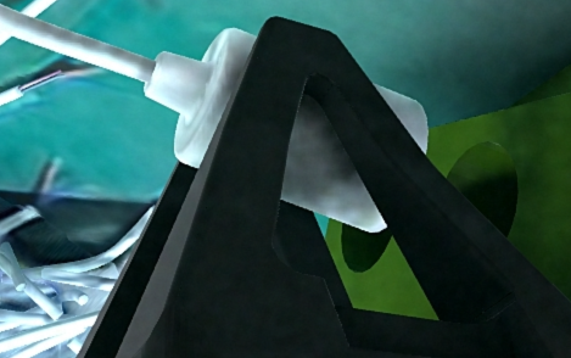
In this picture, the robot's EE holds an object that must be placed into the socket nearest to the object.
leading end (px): (391, 164)
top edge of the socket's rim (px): (493, 141)
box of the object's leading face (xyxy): [357, 99, 429, 233]
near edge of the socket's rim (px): (513, 220)
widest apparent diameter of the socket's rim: 136 px
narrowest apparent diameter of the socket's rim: 78 px
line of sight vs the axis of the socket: 56 degrees
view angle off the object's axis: 65 degrees
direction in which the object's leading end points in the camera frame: [0.89, 0.39, 0.25]
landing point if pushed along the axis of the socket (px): (485, 198)

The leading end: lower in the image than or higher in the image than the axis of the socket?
higher

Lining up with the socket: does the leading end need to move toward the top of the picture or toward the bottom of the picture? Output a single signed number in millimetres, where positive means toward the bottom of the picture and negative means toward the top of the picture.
2.3

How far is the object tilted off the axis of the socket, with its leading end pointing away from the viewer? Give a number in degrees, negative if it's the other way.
-4

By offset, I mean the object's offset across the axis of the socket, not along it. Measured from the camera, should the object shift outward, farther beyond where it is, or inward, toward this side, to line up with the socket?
Outward

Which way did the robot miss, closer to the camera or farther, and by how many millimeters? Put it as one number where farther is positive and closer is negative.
-3.2 mm

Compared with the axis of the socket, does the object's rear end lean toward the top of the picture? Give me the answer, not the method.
yes

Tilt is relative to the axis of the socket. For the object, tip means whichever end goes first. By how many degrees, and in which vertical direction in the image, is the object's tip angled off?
2° down
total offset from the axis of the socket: 4.0 mm
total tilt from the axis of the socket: 4 degrees
